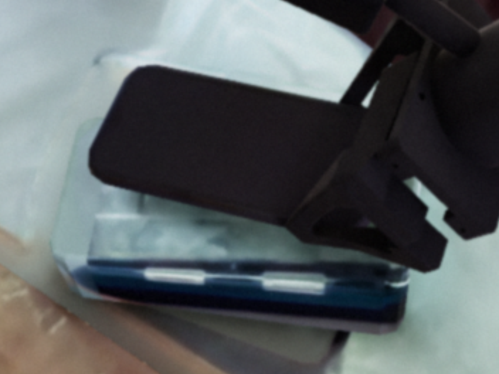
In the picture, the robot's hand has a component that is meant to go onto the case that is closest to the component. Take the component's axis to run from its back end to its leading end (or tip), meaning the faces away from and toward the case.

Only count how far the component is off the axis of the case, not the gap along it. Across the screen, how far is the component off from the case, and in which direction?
9.0 mm to the right

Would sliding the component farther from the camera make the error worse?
Yes

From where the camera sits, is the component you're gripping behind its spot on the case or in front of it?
Behind

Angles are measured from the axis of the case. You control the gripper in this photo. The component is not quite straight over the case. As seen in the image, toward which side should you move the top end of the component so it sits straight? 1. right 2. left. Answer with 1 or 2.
1

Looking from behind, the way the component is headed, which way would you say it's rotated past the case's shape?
Clockwise.

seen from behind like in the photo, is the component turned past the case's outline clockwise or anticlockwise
clockwise
